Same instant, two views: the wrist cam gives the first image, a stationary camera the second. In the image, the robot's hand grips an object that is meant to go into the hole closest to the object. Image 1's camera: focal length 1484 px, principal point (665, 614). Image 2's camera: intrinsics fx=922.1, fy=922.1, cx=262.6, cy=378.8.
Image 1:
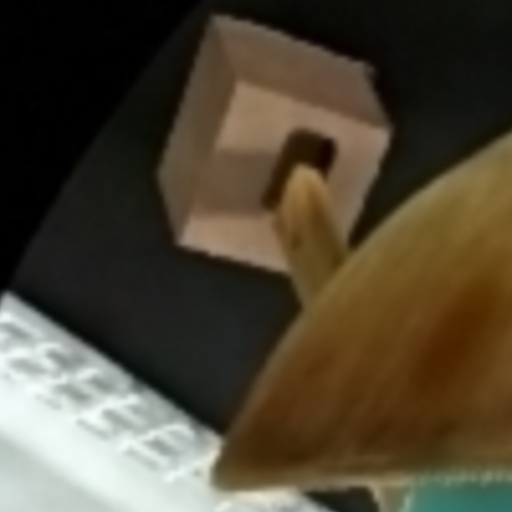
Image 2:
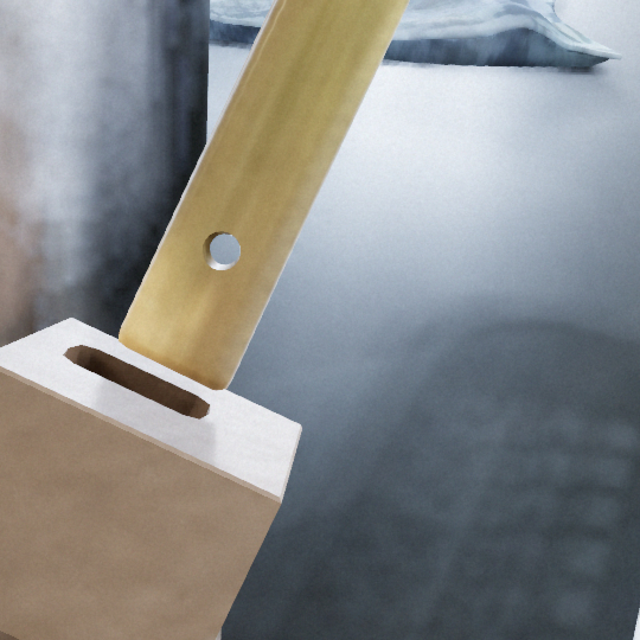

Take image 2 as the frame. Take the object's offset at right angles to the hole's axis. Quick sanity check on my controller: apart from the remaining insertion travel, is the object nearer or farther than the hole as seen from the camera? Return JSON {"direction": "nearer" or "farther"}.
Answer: {"direction": "nearer"}
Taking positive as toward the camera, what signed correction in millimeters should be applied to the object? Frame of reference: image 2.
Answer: -1.3 mm
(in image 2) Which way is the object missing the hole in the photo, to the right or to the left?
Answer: It's missing it to the right.
